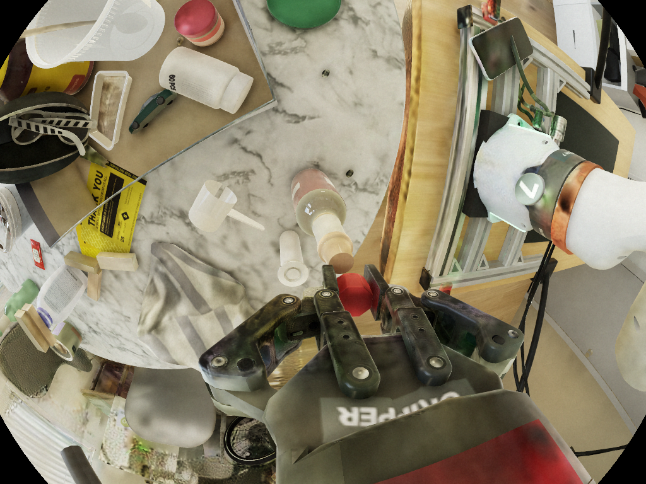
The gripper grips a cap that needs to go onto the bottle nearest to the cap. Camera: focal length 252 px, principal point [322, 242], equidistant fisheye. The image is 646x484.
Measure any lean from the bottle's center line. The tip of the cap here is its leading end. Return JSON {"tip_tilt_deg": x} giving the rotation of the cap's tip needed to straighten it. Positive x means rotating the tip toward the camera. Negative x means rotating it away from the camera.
{"tip_tilt_deg": 6}

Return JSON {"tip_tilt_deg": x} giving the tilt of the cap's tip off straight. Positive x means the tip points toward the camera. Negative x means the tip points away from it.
{"tip_tilt_deg": -6}

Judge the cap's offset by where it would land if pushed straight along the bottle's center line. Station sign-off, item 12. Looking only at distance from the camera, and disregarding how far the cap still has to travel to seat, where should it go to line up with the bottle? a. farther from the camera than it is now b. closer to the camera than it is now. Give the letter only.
b

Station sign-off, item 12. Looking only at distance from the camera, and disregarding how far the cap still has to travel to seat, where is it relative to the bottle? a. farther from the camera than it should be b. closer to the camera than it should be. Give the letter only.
a
